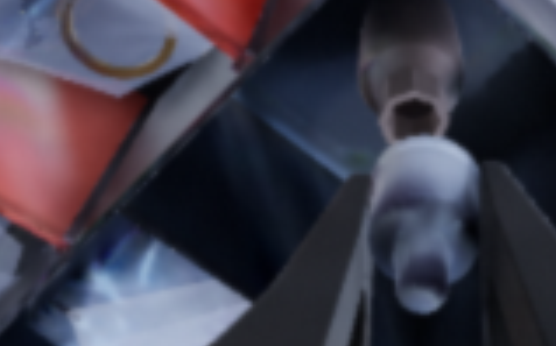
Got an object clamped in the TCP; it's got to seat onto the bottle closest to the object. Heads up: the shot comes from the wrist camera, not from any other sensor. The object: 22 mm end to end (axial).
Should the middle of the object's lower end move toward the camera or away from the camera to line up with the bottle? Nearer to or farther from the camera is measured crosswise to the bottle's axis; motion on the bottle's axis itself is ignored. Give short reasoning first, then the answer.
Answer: Leading end at (427, 183), bottle at (413, 121)
Gap along the axis ≈ 22.0 mm
Pushed straight on, it lands at (422, 103)
Its miss has a component of 18.2 px toward the camera
Scale that way ≈ 4.81 px/mm
Offset = 18.2 / 4.81 = 3.8 mm
Answer: Away

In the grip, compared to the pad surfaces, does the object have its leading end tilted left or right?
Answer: Right

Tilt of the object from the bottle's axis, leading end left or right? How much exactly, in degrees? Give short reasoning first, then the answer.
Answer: Leading end at (427, 183)
20 mm back along its center line: (423, 285)
If it were straight, that would be at (433, 287)
The difference has a component of 10.1 px left
At about 8.06 px/mm, that's 10.1 / 8.06 = 1.3 mm
Its tail end leans asin(1.3 / 20) = 4° that way, so its leading end points right
Answer: Right, 4°

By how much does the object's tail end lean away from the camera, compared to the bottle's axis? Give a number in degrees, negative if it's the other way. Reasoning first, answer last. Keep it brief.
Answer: Leading end at (427, 183)
20 mm back along its center line: (423, 285)
If it were straight, that would be at (433, 287)
The difference has a component of 2.0 px toward the camera
At about 6.37 px/mm, that's 2.0 / 6.37 = 0.3 mm
Its tail end leans asin(0.3 / 20) = 1° that way, so its leading end points away from the camera
Answer: -1

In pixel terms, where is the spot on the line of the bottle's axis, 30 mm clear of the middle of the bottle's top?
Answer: (417, 242)
